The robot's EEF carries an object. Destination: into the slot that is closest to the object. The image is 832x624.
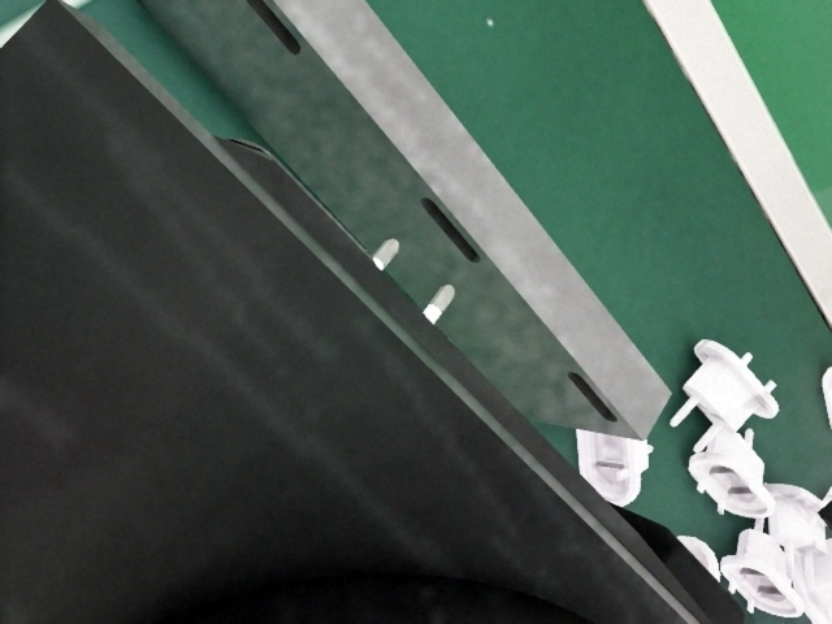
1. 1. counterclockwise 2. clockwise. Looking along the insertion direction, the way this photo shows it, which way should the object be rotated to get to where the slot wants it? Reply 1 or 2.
2
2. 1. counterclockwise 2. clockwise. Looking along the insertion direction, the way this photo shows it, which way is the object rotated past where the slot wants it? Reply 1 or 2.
1
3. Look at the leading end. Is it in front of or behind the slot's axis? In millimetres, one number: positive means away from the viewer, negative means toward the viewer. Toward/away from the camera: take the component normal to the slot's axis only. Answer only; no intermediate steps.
-6.9
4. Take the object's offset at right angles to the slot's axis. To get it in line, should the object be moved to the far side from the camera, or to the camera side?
To the far side from the camera, 6.9 mm.
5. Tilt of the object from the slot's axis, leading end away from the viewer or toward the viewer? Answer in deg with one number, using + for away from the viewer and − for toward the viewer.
2.6
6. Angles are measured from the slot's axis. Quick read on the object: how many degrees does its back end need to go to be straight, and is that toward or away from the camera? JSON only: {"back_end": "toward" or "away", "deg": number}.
{"back_end": "away", "deg": 2.6}
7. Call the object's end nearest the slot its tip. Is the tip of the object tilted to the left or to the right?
The tip is tilted to the left.
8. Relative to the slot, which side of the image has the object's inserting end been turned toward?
Left
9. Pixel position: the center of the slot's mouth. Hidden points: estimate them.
[450, 231]
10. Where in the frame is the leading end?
[423, 264]
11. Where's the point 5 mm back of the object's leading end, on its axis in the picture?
[411, 279]
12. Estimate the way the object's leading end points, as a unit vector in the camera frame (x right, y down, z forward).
[0.55, -0.73, 0.40]
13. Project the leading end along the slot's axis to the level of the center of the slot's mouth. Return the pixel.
[460, 221]
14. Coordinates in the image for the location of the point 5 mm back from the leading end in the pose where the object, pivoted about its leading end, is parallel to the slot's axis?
[410, 279]
